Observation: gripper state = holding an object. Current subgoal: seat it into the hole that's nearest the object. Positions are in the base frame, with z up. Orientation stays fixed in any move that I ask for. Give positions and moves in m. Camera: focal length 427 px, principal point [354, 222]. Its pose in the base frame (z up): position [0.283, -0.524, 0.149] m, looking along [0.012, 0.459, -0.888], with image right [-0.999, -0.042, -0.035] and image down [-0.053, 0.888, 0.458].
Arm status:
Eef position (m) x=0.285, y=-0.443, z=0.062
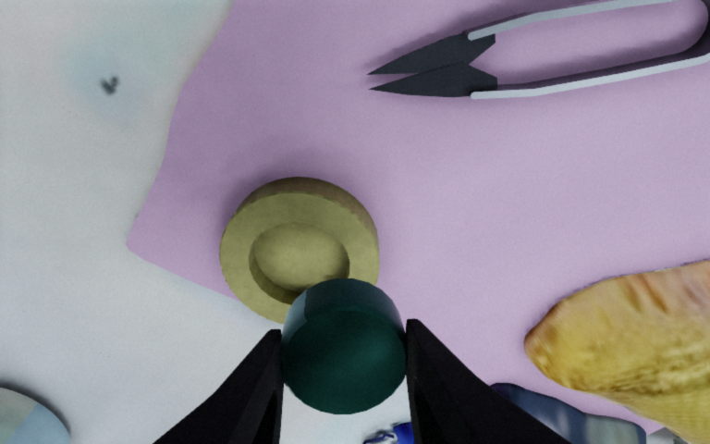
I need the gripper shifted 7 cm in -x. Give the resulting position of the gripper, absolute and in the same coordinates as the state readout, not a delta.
x=0.215, y=-0.443, z=0.062

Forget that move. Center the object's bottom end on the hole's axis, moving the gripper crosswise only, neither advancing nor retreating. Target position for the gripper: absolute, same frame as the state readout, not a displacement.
x=0.303, y=-0.440, z=0.062
